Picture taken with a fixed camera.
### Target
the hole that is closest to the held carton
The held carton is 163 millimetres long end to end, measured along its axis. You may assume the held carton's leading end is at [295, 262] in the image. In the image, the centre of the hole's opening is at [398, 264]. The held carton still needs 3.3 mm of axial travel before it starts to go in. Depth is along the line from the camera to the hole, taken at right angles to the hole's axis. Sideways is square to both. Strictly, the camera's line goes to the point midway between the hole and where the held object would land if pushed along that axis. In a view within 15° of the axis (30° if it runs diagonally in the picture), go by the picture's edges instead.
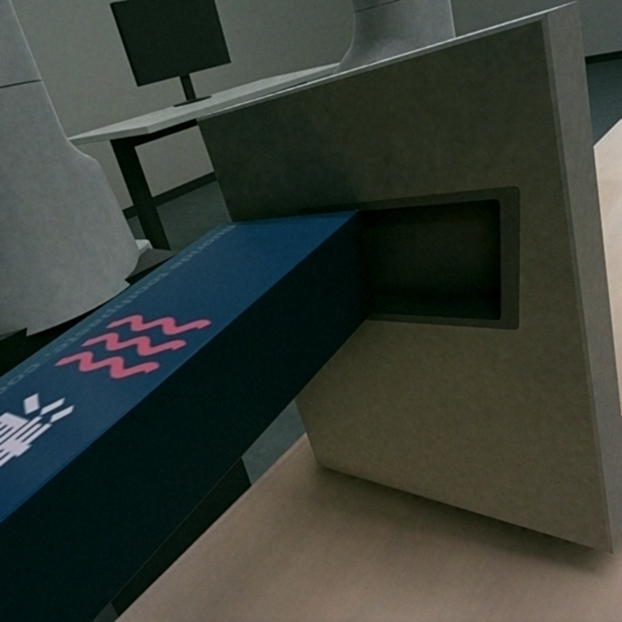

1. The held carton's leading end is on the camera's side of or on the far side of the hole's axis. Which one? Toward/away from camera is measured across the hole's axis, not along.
far side
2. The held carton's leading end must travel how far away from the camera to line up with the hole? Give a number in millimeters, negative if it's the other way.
-27.8
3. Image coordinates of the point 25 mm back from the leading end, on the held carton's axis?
[236, 309]
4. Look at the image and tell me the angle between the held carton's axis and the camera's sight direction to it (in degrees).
50
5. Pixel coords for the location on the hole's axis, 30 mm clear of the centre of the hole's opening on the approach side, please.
[326, 320]
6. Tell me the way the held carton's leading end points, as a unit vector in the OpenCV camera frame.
[0.58, -0.53, 0.62]
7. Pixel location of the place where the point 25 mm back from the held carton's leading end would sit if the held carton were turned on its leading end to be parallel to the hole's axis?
[232, 301]
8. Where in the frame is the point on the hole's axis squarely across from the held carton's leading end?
[391, 269]
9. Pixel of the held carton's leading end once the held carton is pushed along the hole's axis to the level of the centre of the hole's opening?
[302, 257]
